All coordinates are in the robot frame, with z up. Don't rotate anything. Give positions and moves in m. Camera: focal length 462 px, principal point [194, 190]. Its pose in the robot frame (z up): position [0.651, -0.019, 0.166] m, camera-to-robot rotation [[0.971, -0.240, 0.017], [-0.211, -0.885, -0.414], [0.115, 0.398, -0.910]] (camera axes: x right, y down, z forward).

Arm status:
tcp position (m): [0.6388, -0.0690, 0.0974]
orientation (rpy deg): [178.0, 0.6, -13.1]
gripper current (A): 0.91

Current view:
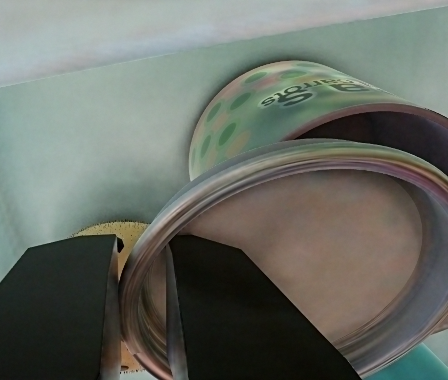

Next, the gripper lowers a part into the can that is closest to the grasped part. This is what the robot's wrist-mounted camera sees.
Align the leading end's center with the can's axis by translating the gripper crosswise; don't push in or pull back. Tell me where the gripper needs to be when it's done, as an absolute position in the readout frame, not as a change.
[0.6571, -0.0742, 0.0974]
